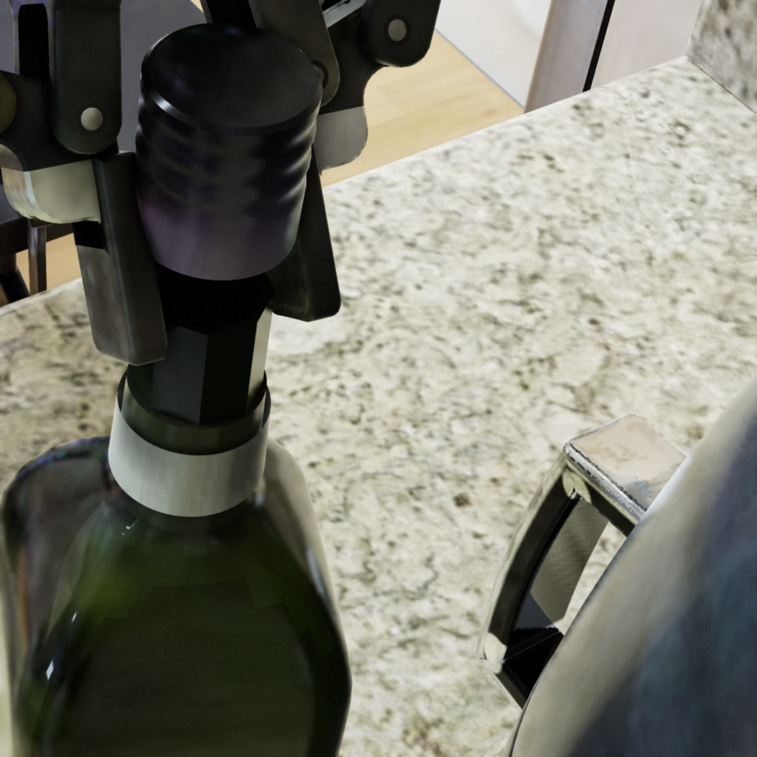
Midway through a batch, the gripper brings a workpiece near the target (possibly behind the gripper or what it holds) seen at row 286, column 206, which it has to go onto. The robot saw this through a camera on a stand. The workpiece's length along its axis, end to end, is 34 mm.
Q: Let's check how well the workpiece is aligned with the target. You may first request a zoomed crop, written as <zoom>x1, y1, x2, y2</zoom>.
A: <zoom>0, 0, 380, 380</zoom>
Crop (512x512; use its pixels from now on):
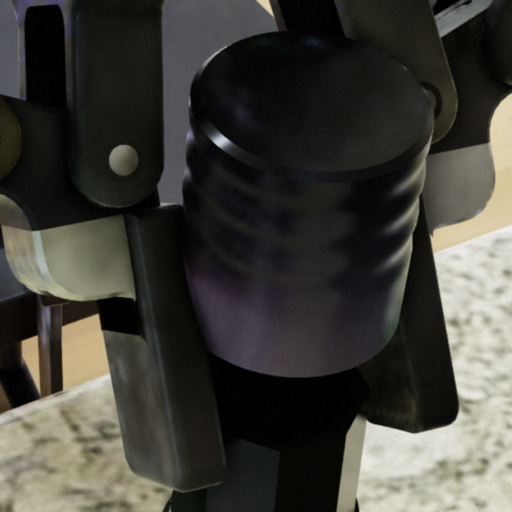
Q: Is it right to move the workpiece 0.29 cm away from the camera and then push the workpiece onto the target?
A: Not yet. That move goes the wrong way. Shift the workpiece 0.29 cm towards the camera. Then guide it straight on.
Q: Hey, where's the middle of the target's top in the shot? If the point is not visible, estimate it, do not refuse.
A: x=278, y=385
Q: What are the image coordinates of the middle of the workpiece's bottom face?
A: x=286, y=299
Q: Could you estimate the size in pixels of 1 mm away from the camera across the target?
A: 4.9
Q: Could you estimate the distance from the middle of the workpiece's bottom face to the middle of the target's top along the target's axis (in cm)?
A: 1.34 cm
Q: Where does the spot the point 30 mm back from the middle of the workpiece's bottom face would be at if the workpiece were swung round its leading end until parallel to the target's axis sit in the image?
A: x=304, y=122
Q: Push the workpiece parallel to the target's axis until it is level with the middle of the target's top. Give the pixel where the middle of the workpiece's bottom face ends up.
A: x=279, y=370
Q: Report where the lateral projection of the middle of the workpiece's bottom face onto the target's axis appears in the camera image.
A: x=285, y=313
